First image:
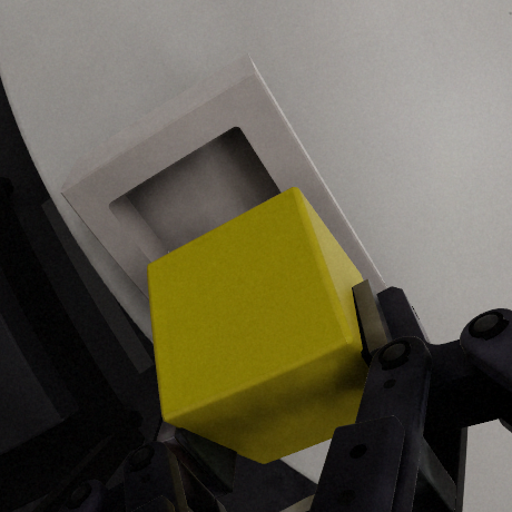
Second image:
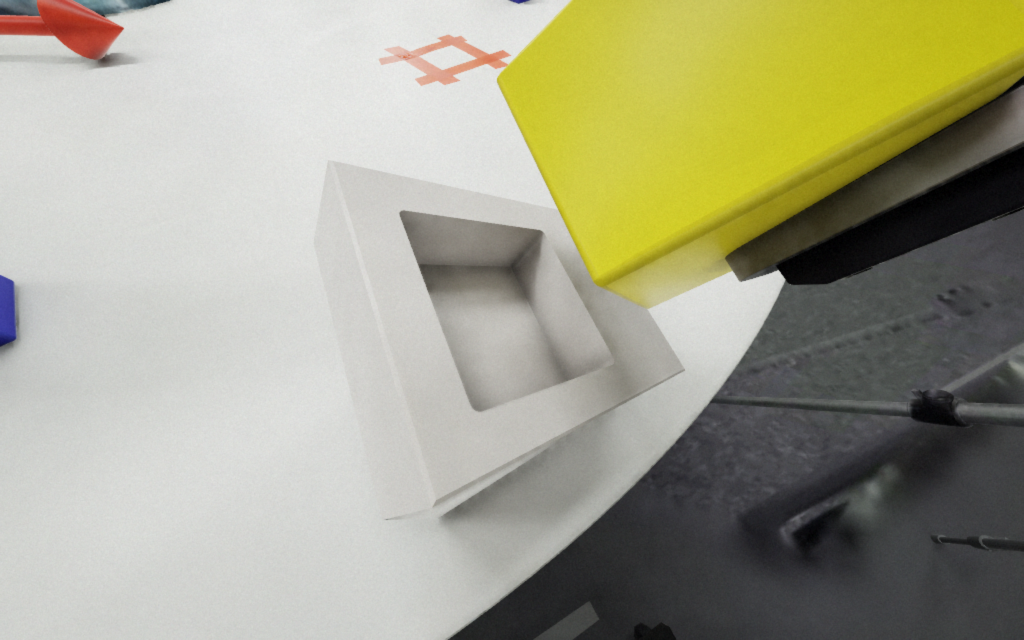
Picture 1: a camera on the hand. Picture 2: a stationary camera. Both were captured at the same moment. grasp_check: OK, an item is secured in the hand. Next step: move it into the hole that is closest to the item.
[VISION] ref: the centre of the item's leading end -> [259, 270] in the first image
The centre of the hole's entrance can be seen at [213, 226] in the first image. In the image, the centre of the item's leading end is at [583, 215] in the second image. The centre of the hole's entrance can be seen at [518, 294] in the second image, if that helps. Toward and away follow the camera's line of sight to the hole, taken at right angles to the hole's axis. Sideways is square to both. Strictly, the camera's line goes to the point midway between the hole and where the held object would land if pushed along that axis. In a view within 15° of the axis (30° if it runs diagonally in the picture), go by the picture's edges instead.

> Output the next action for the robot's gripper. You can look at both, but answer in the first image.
Swing the item's tail end 4 deg to the left and 18 deg toward the viewer, pivoting on its leading end. Shift the item 0.0126 m to the left and 0.0058 m toward the viewer. Then guide it straight in.
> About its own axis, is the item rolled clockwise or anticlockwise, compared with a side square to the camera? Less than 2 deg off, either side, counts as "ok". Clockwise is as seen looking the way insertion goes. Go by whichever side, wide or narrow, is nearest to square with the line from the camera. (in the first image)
anticlockwise
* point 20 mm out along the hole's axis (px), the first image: [215, 257]
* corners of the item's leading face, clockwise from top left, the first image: [143, 264], [295, 182], [361, 273], [233, 336]
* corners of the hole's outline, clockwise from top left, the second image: [397, 209], [543, 230], [616, 363], [473, 414]
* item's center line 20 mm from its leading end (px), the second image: [663, 162]
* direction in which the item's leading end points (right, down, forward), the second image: [-0.78, 0.44, 0.46]
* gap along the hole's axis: 0.0214 m
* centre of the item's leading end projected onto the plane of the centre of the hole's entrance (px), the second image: [532, 267]
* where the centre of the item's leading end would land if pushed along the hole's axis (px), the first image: [252, 236]
